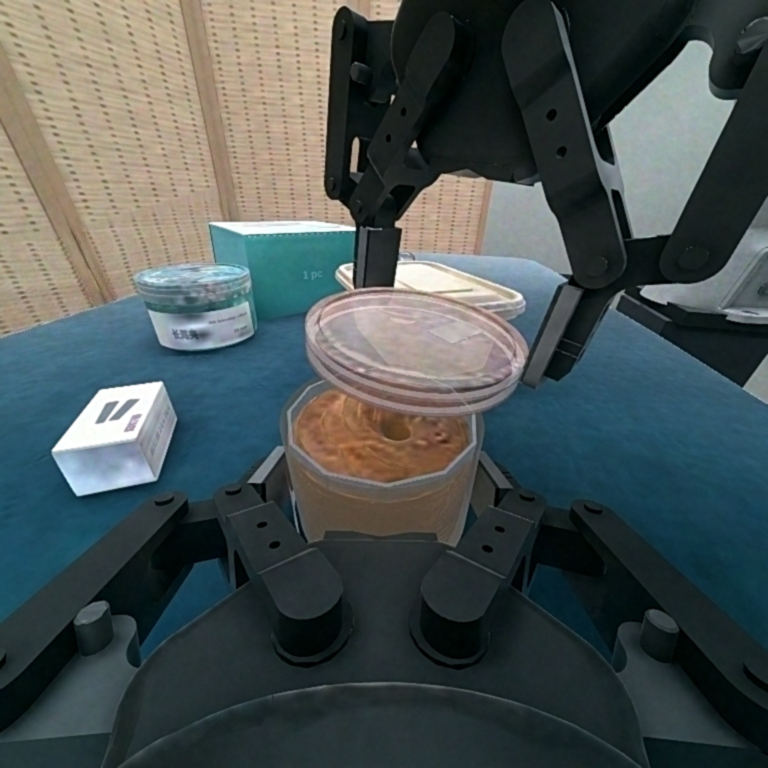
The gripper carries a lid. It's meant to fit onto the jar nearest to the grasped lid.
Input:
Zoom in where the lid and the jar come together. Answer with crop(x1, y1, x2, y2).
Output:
crop(180, 190, 580, 590)
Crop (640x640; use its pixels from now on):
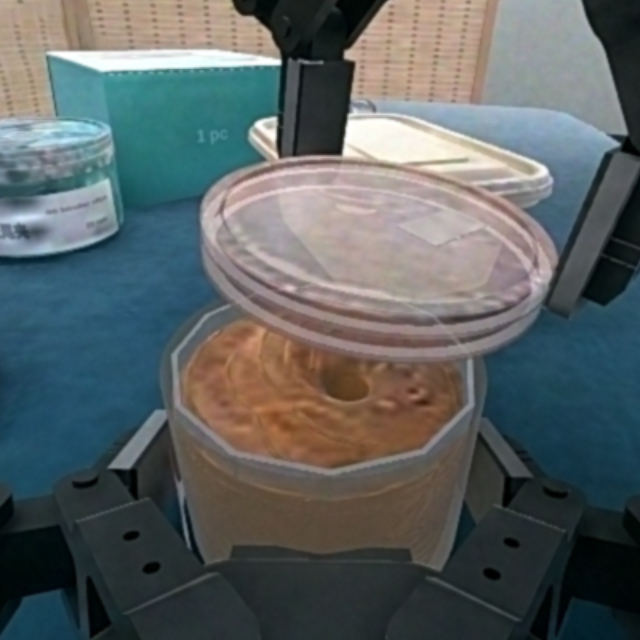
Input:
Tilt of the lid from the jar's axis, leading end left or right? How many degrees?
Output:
5 degrees left
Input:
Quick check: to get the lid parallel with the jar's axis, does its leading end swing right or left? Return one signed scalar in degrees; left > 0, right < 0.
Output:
-5
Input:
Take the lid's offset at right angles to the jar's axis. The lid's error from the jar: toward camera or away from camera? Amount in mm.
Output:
Away from camera, 13 mm.
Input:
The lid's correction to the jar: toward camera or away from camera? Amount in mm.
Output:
Toward camera, 13 mm.
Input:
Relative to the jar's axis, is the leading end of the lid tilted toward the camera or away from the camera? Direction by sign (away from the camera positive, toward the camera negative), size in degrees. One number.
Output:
4
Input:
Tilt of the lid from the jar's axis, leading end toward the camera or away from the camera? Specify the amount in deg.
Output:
4 degrees away
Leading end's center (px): (371, 254)
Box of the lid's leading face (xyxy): [201, 189, 540, 364]
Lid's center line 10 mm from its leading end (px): (378, 218)
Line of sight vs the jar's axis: 54 degrees
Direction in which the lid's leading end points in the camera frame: [-0.11, 0.81, 0.57]
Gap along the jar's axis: 24 mm
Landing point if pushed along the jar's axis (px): (365, 329)
